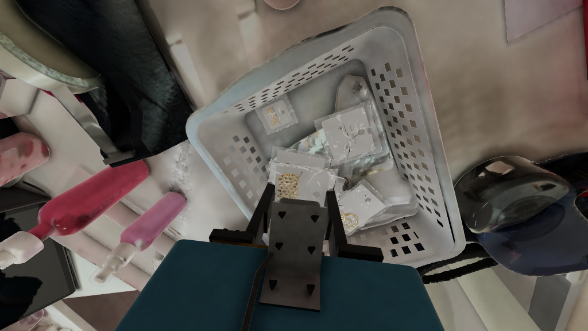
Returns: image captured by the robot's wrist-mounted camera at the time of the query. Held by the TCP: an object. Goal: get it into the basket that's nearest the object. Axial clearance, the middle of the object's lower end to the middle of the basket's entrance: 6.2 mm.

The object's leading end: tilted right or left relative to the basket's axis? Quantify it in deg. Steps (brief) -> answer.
Leading end at (303, 193)
10 mm back along its center line: (302, 200)
If it were straight, that would be at (302, 200)
The difference has a component of 0.1 px left
At about 1.12 px/mm, that's 0.1 / 1.12 = 0.1 mm
Its rear end leans asin(0.1 / 10) = 1° that way, so its leading end points right
So: Right, 1°
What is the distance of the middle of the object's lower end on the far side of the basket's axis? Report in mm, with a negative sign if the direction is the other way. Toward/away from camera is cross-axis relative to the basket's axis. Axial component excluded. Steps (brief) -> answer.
Leading end at (303, 193), basket at (335, 194)
Gap along the axis ≈ 6.2 mm
Pushed straight in, it lands at (303, 190)
Its miss has a component of 4.2 px towards the camera
Scale that way ≈ 0.88 px/mm
Offset = 4.2 / 0.88 = 4.8 mm
So: -4.8
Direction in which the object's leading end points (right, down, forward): [0.11, -0.47, 0.88]
